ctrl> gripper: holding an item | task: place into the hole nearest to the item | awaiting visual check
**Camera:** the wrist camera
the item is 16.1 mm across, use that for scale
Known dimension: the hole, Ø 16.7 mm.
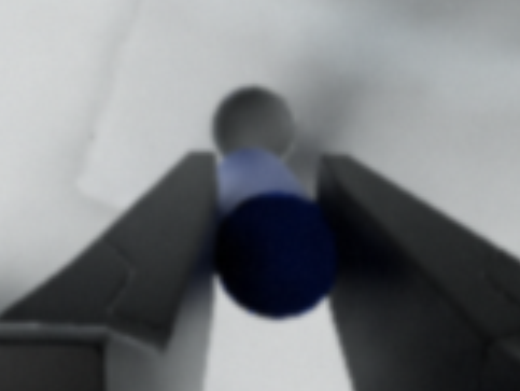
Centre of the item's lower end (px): (251, 189)
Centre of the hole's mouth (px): (254, 128)
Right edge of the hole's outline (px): (297, 128)
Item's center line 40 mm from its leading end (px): (270, 239)
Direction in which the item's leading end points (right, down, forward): [0.04, 0.05, 1.00]
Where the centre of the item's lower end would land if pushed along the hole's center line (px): (252, 188)
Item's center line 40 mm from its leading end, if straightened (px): (239, 223)
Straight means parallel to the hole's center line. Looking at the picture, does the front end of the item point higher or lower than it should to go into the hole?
higher
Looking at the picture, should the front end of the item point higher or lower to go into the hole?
lower
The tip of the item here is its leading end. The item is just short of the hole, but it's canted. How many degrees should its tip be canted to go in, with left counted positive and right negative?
-6.1°
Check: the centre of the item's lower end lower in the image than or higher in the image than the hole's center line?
Lower
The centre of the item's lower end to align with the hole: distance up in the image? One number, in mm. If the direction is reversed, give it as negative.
11.7
